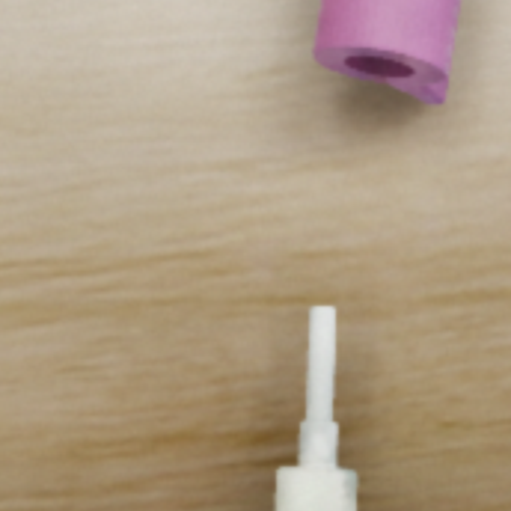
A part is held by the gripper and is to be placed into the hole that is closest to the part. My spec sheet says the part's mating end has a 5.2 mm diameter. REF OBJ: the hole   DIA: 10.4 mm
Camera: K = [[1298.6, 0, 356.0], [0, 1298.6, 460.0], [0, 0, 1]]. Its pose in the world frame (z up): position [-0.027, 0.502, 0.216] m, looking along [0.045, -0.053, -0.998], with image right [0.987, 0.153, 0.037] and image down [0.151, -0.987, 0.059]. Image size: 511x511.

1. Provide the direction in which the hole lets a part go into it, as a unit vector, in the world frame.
[0.00, 1.00, 0.00]
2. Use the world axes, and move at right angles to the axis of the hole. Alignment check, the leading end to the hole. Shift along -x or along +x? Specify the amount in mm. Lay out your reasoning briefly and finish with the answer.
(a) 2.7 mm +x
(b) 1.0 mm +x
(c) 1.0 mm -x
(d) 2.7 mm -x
Move right ≈ 2.7 mm, along [1.00, 0.00, 0.01]
Move farther from the camera ≈ 2.3 mm, along [0.01, 0.00, -1.00]
x: 2.7 × 1.0 + 2.3 × 0.01 = 2.7 mm
Answer: a
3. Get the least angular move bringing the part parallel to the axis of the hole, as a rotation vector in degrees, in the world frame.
[15, 0, -6]
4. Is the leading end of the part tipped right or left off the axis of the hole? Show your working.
Leading end at [323, 309]
20 mm back along its center line: [317, 446]
If it were straight, that would be at [301, 448]
The difference has a component of 15.2 px right
At about 7.08 px/mm, that's 15.2 / 7.08 = 2.1 mm
Its tail end leans asin(2.1 / 20) = 6° that way, so its leading end points left
Answer: Left
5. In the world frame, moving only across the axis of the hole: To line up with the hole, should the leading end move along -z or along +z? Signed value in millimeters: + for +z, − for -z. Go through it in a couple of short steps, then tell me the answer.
Move right ≈ 2.7 mm, along [1.00, 0.00, 0.01]
Move farther from the camera ≈ 2.3 mm, along [0.01, 0.00, -1.00]
z: 2.7 × 0.01 + 2.3 × -1.0 = -2.3 mm
Answer: -2.3
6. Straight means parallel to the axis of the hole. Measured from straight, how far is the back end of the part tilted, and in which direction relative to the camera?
15°, toward the camera
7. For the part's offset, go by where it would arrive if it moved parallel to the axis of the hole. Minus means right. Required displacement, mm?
-2.7 mm
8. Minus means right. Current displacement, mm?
2.7 mm
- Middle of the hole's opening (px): [379, 66]
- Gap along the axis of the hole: 35.5 mm
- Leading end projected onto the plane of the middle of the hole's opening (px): [361, 59]
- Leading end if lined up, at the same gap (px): [341, 313]
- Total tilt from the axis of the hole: 16 deg
